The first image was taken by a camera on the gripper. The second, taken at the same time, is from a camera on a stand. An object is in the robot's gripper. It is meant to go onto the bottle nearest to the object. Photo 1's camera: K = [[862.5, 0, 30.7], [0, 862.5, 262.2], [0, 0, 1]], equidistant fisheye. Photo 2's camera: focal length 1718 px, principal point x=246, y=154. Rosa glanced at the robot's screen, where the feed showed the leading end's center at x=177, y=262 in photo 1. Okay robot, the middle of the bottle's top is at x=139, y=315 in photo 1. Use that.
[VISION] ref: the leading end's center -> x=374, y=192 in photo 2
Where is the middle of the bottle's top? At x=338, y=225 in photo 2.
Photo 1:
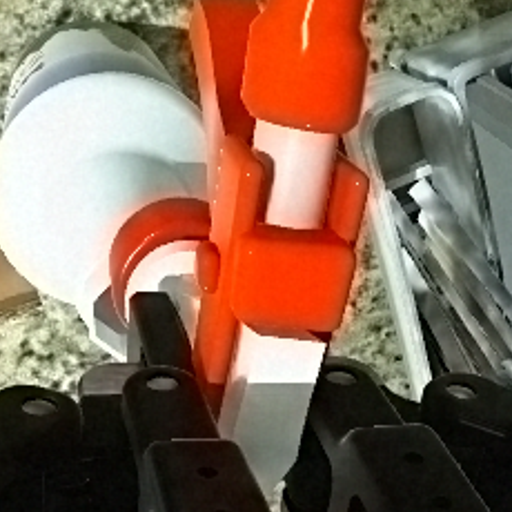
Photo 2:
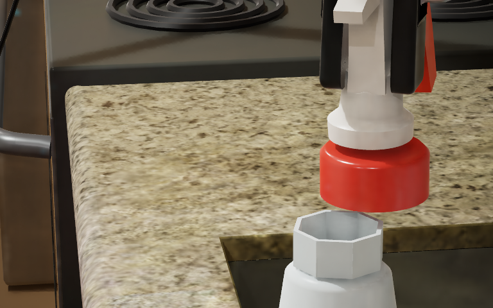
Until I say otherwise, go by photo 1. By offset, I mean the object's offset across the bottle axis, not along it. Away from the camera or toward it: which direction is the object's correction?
Away from the camera.
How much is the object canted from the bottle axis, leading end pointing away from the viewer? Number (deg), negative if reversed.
-1
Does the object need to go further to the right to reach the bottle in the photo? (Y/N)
N
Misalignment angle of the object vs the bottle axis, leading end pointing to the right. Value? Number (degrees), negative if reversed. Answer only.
1
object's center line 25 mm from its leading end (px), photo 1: x=193, y=311
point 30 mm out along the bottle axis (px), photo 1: x=153, y=378
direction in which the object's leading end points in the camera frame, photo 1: [0.01, -0.42, 0.91]
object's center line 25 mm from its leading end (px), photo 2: x=374, y=114
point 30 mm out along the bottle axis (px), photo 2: x=339, y=129
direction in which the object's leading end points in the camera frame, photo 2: [0.02, 0.94, 0.34]
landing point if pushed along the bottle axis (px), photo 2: x=374, y=208
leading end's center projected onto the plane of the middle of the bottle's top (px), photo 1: x=174, y=253
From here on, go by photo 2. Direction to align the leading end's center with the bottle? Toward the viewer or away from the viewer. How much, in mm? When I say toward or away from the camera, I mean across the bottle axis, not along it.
toward, 15.2 mm
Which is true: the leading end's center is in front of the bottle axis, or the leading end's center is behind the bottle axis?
behind
